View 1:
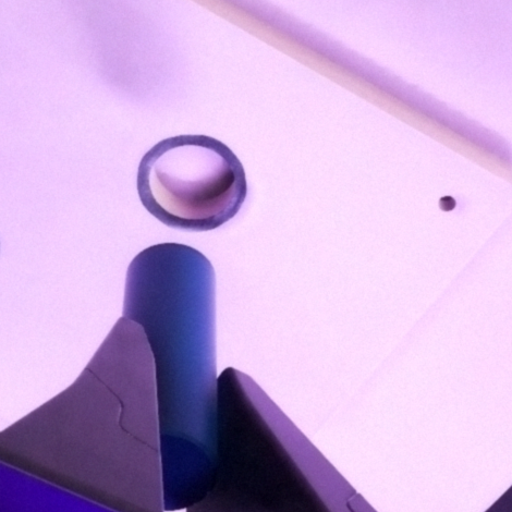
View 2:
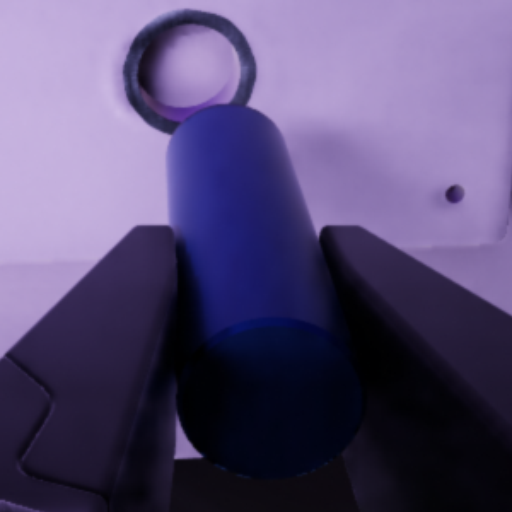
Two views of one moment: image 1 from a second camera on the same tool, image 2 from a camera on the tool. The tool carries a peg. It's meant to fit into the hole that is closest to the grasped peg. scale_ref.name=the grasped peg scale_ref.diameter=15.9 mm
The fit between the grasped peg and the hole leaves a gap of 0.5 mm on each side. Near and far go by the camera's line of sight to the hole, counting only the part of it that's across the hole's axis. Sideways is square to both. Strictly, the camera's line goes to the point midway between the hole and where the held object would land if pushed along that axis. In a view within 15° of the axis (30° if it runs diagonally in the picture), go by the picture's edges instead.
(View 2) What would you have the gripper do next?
Swing the peg's tail end 5 degrees right, pivoting on its leading end. Shift the peg 0.6 mm left. Then slide it straight in.
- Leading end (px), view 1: [170, 279]
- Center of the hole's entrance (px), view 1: [192, 183]
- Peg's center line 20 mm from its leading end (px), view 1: [167, 348]
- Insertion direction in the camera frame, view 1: [0.14, -0.54, 0.83]
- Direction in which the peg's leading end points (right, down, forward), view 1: [0.06, -0.56, 0.83]
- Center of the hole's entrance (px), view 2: [189, 74]
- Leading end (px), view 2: [226, 159]
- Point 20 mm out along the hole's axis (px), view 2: [205, 117]
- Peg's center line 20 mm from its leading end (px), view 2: [240, 233]
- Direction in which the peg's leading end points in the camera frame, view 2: [0.02, -0.28, 0.96]
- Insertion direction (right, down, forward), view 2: [-0.06, -0.26, 0.96]
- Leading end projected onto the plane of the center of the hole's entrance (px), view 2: [193, 75]
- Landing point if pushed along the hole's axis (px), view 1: [189, 181]
